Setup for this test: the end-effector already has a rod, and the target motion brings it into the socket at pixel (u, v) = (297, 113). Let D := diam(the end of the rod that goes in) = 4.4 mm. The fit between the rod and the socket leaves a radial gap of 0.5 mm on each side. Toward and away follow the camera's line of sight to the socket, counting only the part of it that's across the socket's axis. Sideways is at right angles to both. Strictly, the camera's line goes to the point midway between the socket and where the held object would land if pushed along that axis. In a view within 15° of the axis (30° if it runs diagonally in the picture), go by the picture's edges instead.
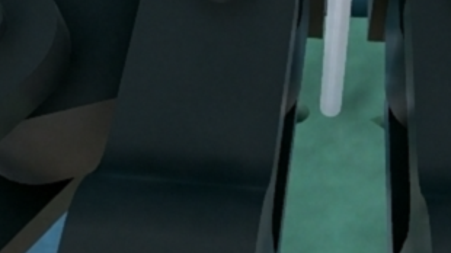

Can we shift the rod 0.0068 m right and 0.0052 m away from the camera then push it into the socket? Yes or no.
No. That move goes the wrong way. Swing the rod's rear end 11° left and 13° away from the camera, pivoting on its leading end. Move the rod 0.0068 m left and 0.0052 m away from the camera. Then slide it straight in.
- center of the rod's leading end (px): (330, 108)
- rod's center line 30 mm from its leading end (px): (337, 30)
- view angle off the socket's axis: 39°
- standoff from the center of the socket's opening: 0.0037 m
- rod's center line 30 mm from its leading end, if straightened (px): (294, 14)
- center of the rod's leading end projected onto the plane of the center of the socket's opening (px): (334, 118)
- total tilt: 17°
